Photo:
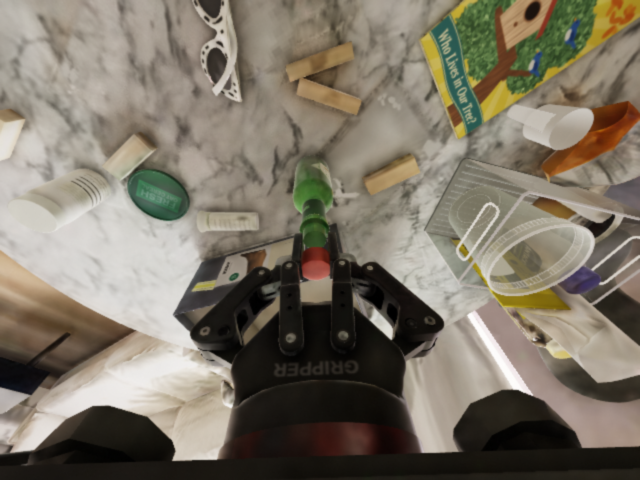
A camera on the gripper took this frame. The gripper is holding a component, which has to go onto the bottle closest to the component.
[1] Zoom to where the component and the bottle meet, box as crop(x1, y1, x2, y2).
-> crop(250, 190, 350, 290)
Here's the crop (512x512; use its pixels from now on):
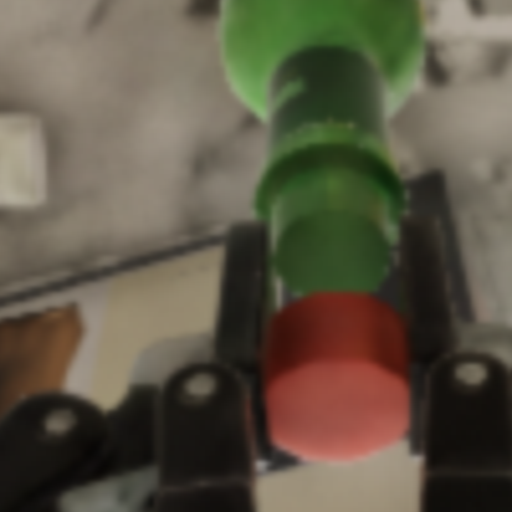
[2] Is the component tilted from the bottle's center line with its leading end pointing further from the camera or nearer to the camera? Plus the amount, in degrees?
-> 3.2° nearer
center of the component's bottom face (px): [336, 345]
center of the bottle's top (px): [332, 259]
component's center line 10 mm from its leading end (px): [338, 391]
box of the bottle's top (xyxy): [273, 210, 390, 305]
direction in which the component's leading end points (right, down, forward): [-0.04, -0.64, 0.77]
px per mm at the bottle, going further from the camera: 4.7
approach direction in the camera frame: [-0.03, -0.60, 0.80]
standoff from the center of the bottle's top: 21.8 mm
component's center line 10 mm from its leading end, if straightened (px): [337, 388]
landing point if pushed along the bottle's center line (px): [334, 262]
